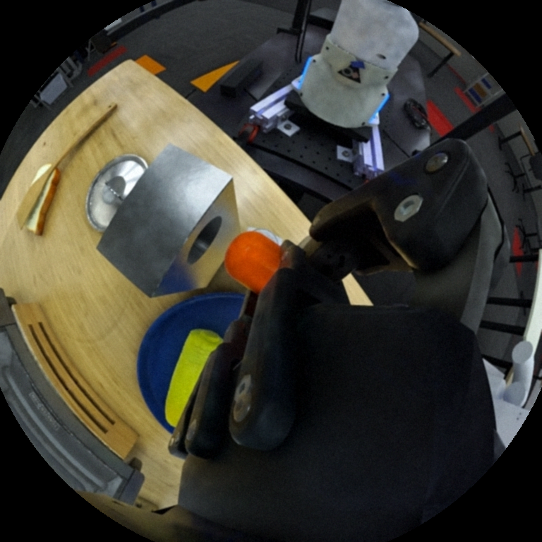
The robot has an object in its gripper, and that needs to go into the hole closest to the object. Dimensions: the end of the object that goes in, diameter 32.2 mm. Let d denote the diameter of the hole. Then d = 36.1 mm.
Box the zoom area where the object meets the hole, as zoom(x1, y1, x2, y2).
zoom(140, 140, 290, 290)
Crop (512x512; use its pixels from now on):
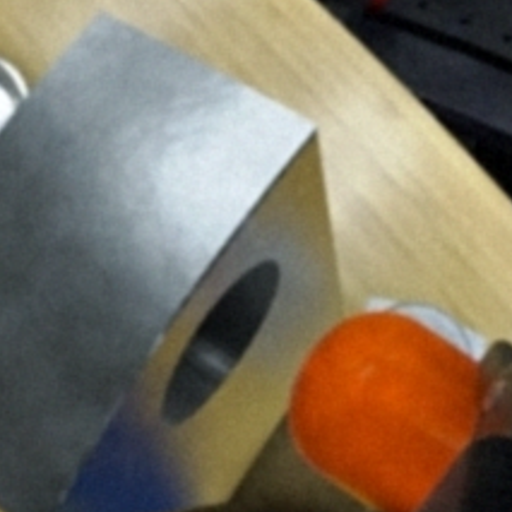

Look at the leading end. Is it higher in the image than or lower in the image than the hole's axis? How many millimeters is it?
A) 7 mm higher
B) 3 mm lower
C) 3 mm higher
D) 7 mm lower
A

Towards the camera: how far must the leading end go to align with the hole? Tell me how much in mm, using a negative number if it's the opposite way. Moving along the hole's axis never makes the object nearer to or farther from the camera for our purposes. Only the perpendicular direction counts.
-2

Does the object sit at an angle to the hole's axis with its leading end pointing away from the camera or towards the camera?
towards

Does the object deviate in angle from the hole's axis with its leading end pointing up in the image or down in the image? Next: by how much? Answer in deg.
0°
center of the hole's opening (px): (222, 344)
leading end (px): (308, 356)
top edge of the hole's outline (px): (278, 263)
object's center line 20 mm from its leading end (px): (401, 419)
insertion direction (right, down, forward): [-0.83, -0.55, -0.07]
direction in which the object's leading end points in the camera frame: [-0.83, -0.56, -0.10]
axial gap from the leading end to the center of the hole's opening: 15 mm
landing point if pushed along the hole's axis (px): (241, 311)
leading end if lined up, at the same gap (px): (289, 389)
